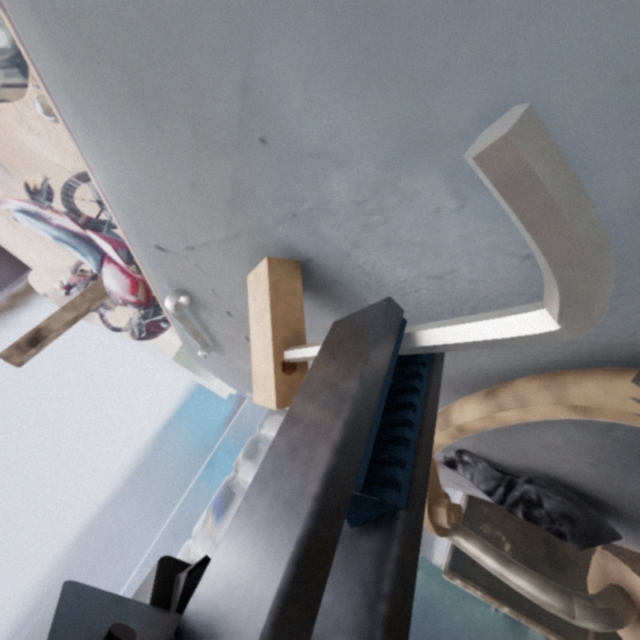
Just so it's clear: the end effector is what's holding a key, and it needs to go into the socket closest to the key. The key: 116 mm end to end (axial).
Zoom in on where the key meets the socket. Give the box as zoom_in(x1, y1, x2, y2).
zoom_in(240, 290, 340, 390)
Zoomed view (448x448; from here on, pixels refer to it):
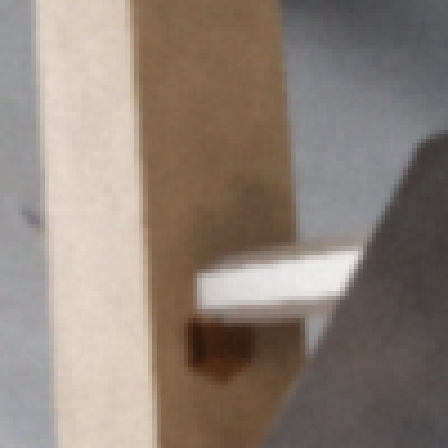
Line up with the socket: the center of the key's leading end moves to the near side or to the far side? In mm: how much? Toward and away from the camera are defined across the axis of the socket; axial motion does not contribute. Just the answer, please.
far side, 1 mm
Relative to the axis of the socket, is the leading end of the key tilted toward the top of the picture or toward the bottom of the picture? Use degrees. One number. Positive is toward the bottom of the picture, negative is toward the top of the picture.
1
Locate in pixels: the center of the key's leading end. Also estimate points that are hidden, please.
(224, 290)
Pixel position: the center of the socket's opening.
(220, 341)
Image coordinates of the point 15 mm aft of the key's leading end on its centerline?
(287, 281)
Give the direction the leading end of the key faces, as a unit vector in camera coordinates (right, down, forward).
[-0.50, 0.17, 0.85]
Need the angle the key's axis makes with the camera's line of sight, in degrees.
24°
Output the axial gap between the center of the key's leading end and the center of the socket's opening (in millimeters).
3 mm
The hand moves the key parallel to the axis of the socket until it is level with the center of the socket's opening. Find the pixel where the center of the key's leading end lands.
(211, 291)
